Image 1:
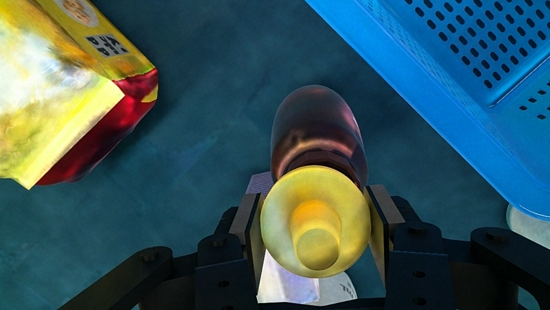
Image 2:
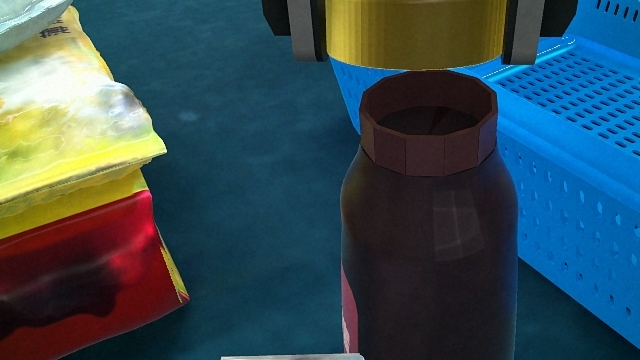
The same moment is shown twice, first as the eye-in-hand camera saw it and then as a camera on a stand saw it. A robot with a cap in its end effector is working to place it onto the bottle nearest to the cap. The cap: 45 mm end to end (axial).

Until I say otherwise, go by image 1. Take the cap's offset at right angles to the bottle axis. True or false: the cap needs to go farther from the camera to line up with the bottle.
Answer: False
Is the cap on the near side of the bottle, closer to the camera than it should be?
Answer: No
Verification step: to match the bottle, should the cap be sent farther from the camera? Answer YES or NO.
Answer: NO
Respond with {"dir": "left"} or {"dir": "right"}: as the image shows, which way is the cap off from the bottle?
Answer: {"dir": "left"}
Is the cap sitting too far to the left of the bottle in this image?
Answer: Yes
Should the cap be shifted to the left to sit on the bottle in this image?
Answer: No
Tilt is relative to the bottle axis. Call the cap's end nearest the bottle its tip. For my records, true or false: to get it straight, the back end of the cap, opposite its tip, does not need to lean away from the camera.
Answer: False
